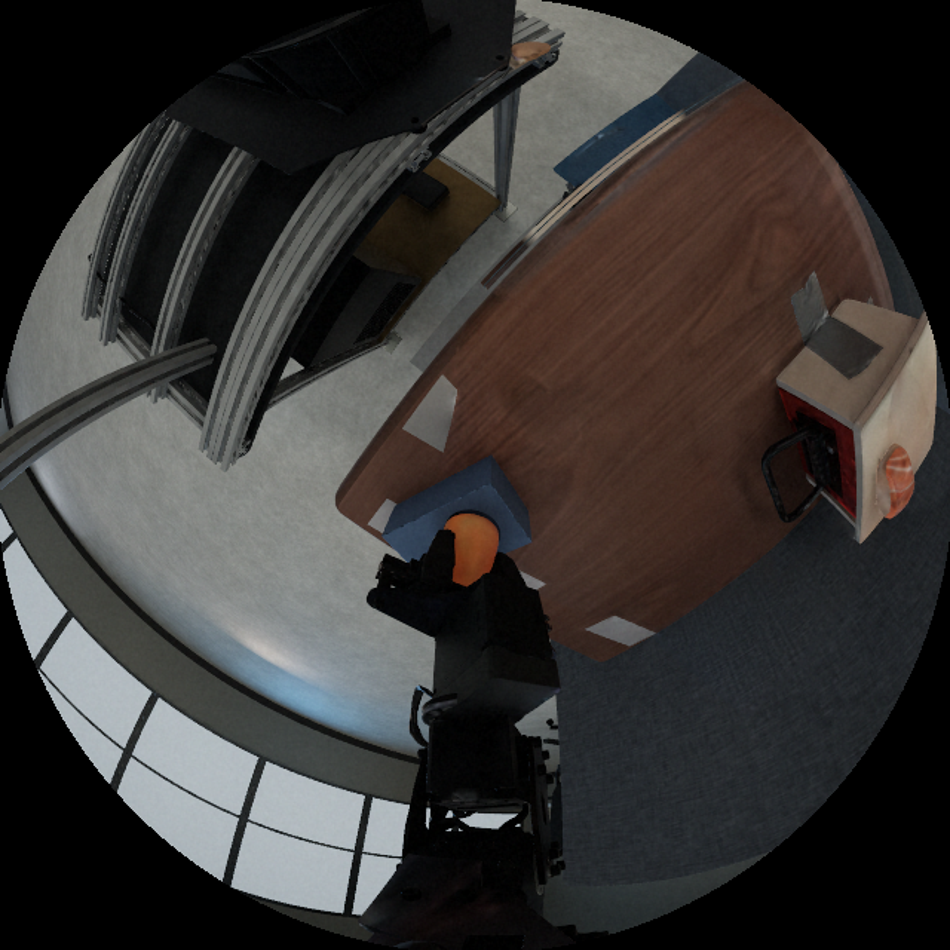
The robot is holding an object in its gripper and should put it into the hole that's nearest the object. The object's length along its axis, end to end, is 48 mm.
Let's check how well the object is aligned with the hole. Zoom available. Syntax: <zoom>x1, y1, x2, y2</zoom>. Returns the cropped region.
<zoom>350, 430, 510, 590</zoom>
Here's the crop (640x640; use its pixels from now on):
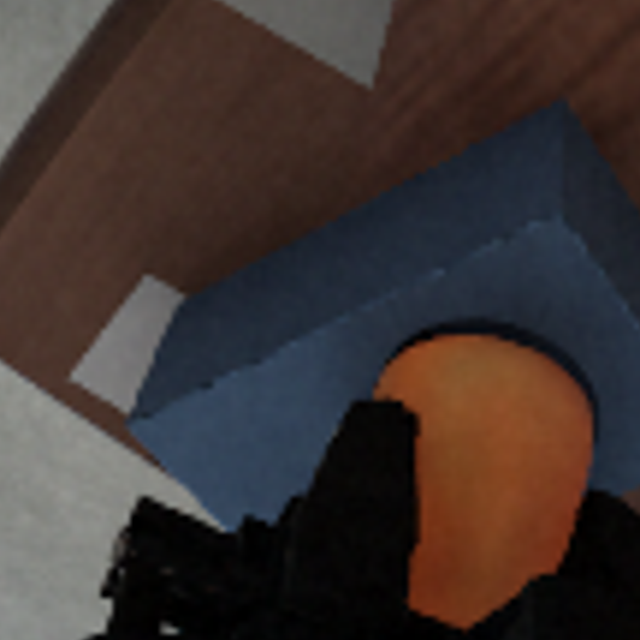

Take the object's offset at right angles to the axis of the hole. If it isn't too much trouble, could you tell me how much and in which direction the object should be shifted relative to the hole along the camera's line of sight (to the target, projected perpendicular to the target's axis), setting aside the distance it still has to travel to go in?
4 mm away from the camera

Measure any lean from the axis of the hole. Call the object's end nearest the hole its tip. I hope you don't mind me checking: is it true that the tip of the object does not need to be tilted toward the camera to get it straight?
Yes

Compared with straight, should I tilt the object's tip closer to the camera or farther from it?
Farther from the camera.

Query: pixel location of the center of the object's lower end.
(482, 411)

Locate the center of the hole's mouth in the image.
(485, 412)

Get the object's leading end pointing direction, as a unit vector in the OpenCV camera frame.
[0.08, -0.62, 0.78]

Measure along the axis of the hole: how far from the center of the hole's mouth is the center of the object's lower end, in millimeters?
5 mm

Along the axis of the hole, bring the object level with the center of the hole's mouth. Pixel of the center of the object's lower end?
(484, 392)

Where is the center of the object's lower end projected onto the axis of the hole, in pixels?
(483, 431)
